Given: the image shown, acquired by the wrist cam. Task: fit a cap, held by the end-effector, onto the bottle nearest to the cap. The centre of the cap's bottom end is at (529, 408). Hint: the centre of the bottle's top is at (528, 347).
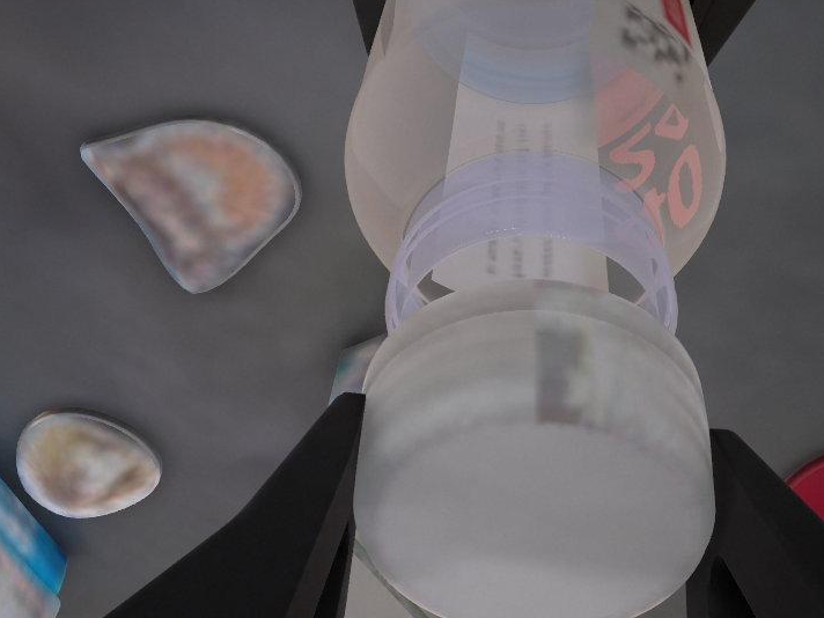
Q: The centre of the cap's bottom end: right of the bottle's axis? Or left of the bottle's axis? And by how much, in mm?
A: right, 0.3 mm

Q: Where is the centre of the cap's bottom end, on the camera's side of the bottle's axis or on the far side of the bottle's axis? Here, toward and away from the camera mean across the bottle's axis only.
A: far side

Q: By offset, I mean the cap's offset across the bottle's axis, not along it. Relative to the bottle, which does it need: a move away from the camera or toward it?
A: toward

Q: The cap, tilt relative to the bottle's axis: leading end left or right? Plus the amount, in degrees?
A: left, 1 deg

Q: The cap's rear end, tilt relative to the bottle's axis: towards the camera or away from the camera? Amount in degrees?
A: 0 deg

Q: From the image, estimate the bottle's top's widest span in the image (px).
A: 286 px

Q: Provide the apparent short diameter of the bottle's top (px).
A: 220 px

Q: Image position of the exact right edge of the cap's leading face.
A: (701, 411)

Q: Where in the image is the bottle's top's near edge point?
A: (530, 227)

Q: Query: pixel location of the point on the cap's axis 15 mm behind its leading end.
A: (531, 499)

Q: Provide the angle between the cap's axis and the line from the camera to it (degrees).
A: 43 deg

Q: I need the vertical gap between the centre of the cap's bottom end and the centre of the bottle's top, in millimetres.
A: 3.0 mm

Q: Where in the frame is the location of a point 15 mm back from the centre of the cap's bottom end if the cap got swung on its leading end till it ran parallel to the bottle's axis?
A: (528, 499)

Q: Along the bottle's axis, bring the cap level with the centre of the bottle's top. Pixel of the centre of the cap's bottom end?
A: (530, 392)
